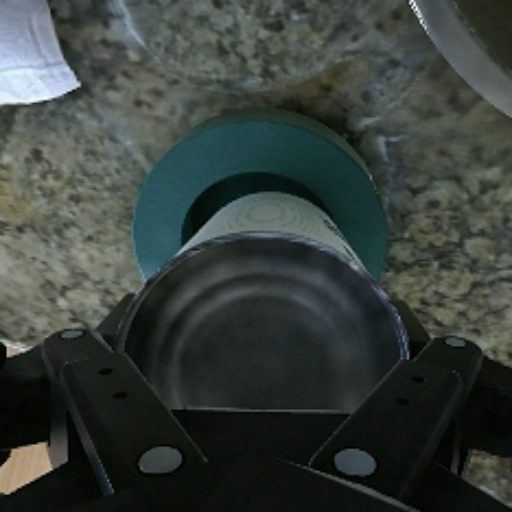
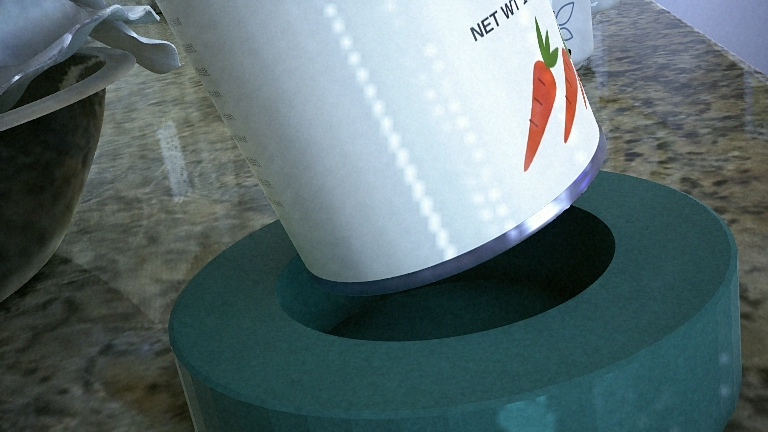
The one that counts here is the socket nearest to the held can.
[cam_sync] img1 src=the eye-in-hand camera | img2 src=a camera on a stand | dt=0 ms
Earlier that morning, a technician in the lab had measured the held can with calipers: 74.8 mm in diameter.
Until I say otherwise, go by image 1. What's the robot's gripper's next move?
Swing the held can's tail end 15.7° to the far side, pivoting on its leading end. Shift the held can 7.0 mm left and 5.4 mm to the near side. Then guide it straight in.
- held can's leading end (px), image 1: (270, 268)
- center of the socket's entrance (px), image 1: (259, 246)
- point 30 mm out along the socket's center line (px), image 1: (254, 278)
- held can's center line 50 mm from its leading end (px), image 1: (268, 302)
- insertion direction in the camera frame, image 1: [0.03, -0.39, 0.92]
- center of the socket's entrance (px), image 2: (441, 256)
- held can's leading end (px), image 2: (450, 198)
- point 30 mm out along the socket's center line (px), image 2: (421, 130)
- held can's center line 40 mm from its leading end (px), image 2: (376, 43)
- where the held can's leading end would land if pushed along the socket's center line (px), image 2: (456, 240)
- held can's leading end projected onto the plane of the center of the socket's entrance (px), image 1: (272, 257)

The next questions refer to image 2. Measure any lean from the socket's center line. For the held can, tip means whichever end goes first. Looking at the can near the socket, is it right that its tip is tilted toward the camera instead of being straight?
No

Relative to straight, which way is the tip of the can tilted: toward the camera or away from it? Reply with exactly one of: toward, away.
away
